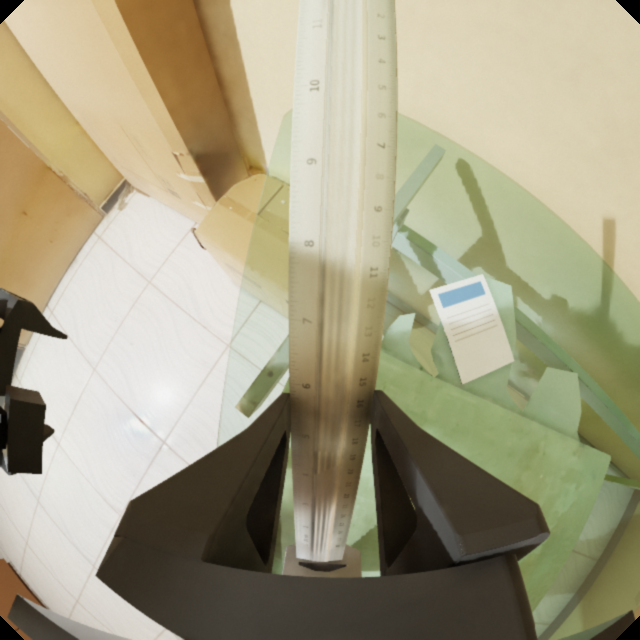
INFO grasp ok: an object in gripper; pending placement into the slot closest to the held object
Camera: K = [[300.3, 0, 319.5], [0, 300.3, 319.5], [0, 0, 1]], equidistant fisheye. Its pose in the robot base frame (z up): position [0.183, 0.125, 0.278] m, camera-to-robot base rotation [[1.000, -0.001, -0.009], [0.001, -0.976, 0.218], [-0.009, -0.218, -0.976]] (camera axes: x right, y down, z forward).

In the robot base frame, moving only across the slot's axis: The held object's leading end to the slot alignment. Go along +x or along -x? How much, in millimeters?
+x, 3.2 mm
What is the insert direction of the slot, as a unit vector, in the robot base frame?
[-0.06, -0.85, -0.52]
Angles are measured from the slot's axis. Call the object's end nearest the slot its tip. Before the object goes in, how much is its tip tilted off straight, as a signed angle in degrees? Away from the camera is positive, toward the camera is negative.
+2°
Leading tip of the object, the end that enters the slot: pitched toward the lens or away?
Away
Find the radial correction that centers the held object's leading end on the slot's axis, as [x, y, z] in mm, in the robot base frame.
[3.2, -0.1, -0.3]
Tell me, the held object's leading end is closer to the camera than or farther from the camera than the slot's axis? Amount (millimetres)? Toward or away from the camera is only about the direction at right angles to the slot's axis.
Closer, 0.6 mm
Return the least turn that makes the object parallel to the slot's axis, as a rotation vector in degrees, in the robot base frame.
[-2, 1, -1]
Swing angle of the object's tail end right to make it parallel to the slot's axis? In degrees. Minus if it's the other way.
1
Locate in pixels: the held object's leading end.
x=319, y=559
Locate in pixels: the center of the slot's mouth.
x=322, y=567
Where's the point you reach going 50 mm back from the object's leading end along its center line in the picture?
x=322, y=528
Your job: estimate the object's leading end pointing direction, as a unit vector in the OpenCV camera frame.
[-0.03, 0.93, 0.36]
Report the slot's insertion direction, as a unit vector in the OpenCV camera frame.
[-0.05, 0.95, 0.32]
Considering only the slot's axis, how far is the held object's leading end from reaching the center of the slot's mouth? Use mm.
14.7 mm
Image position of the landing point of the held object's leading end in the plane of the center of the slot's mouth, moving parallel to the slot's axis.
x=318, y=567
